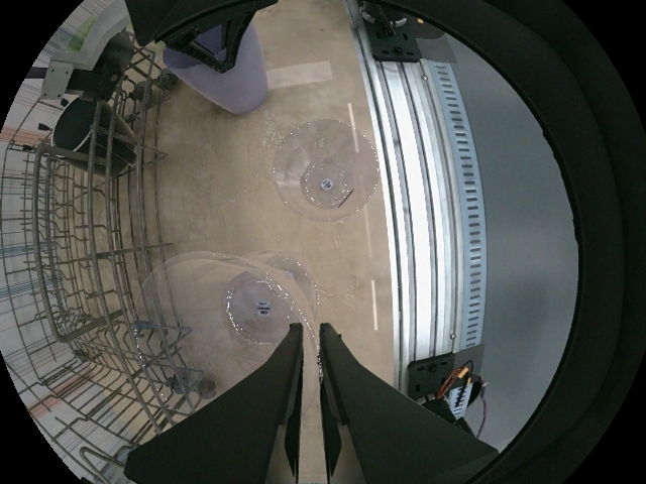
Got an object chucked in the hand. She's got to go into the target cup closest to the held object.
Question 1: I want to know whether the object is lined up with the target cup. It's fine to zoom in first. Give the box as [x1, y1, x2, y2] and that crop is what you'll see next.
[140, 210, 370, 440]
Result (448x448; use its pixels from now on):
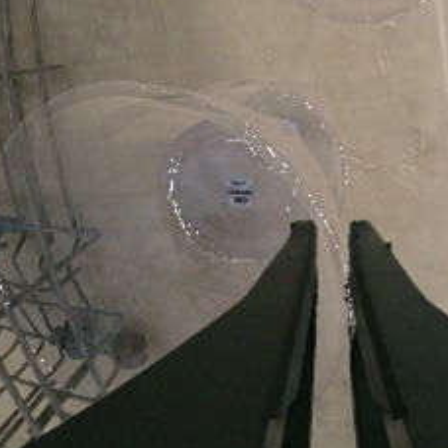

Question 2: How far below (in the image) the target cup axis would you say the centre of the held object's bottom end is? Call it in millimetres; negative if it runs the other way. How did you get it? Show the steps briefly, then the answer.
Leading end at (241, 190), target cup at (249, 177)
Gap along the axis ≈ 20.6 mm
Pushed straight in, it lands at (255, 172)
Its miss has a component of 5.0 px up in the image
Scale that way ≈ 2.26 px/mm
Offset = 5.0 / 2.26 = 2.2 mm
Answer: -2.2

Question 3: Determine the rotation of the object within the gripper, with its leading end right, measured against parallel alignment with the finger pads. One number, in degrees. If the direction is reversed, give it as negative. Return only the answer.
+2

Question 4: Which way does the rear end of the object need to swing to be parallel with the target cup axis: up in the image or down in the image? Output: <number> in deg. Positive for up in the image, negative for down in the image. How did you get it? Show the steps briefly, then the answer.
Leading end at (241, 190)
50 mm back along its center line: (199, 233)
If it were straight, that would be at (193, 252)
The difference has a component of 19.2 px up in the image
At about 3.22 px/mm, that's 19.2 / 3.22 = 6.0 mm
Its rear end leans asin(6.0 / 50) = 7° that way, so its leading end points down in the image
Answer: -7

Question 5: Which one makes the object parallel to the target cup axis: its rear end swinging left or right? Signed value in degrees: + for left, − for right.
+3

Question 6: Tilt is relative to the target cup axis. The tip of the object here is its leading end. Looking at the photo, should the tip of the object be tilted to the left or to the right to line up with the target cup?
To the right.

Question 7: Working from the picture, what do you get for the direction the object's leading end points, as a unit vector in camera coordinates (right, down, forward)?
[-0.01, 0.03, 1.00]

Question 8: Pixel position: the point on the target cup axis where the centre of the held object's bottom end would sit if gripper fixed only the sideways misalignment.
(235, 195)

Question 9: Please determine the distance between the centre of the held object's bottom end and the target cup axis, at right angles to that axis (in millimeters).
3.4
